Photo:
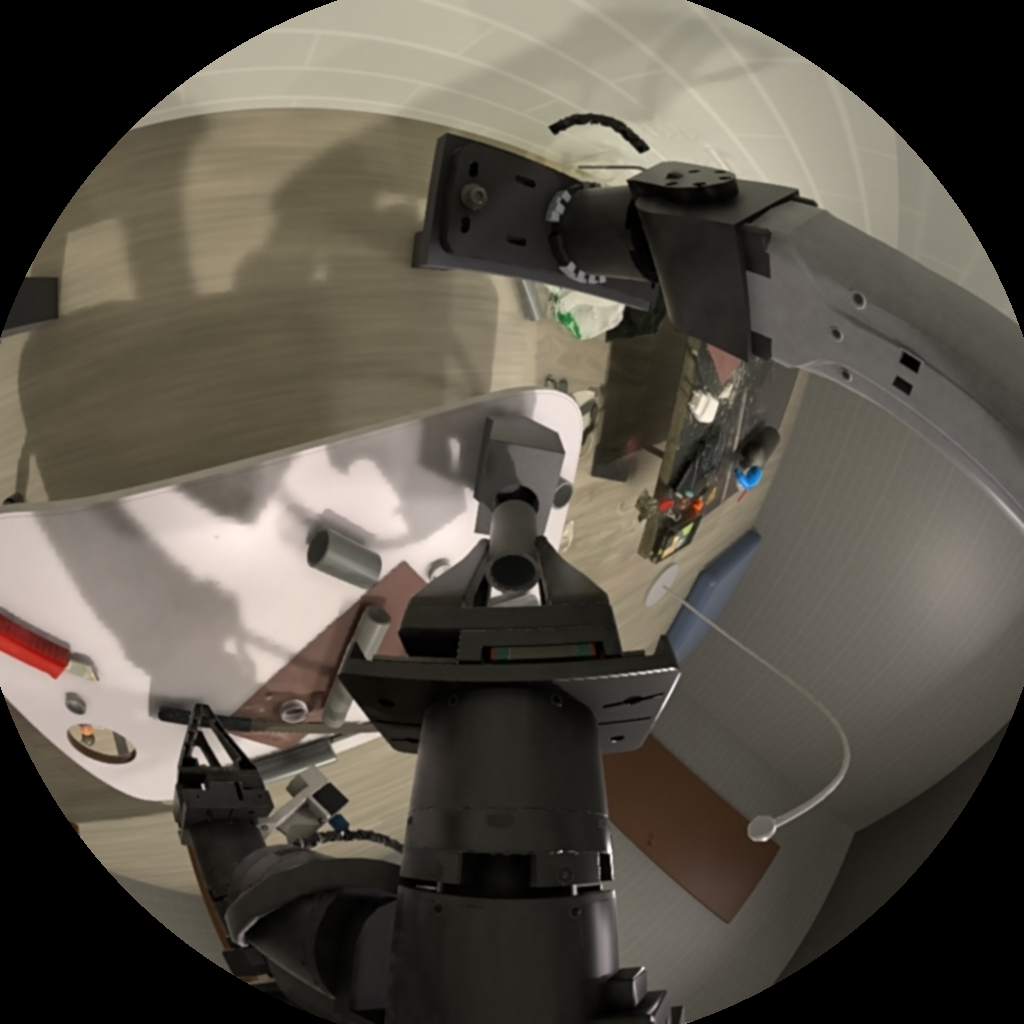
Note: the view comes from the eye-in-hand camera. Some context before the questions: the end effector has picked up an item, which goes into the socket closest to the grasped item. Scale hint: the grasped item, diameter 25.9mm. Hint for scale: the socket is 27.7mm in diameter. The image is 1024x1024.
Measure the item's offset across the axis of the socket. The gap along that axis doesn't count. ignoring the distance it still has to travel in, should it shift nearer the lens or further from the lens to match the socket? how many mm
nearer the lens, 2 mm

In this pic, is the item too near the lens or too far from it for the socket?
Too far

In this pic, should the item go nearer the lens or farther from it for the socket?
Nearer
